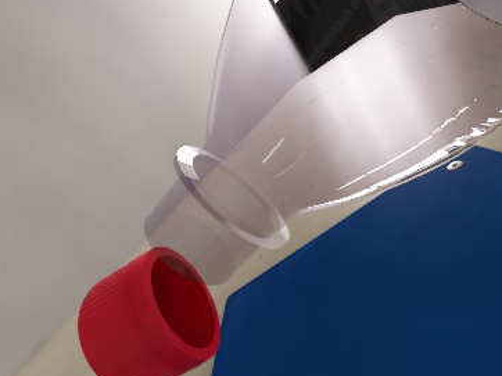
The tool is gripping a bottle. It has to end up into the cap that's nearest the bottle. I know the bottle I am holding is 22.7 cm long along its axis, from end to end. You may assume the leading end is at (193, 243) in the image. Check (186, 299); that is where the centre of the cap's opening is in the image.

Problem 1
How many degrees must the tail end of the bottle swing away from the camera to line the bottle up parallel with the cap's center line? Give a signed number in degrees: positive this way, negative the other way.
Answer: 14

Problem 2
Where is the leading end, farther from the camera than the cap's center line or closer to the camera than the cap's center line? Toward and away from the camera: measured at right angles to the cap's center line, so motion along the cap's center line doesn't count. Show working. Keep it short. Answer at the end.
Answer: Leading end at (193, 243), cap at (186, 299)
Gap along the axis ≈ 10.4 mm
Pushed straight in, it lands at (157, 265)
Its miss has a component of 8.2 px closer to the camera
Scale that way ≈ 1.96 px/mm
Offset = 8.2 / 1.96 = 4.2 mm
Answer: closer

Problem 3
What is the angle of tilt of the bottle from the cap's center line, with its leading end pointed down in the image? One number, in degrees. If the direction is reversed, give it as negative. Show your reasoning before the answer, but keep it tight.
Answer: Leading end at (193, 243)
50 mm back along its center line: (338, 83)
If it were straight, that would be at (366, 142)
The difference has a component of 54.9 px up in the image
At about 4.34 px/mm, that's 54.9 / 4.34 = 12.6 mm
Its tail end leans asin(12.6 / 50) = 15° that way, so its leading end points down in the image
Answer: 15

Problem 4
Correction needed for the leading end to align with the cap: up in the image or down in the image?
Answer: down

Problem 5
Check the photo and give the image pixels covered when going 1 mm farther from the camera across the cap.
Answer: 1.9

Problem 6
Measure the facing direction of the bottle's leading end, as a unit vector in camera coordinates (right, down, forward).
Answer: [-0.68, 0.70, 0.21]

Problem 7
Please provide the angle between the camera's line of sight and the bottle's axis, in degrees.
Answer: 59

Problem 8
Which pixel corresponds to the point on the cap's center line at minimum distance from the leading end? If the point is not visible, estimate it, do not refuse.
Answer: (220, 278)

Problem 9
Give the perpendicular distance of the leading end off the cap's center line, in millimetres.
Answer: 11.9
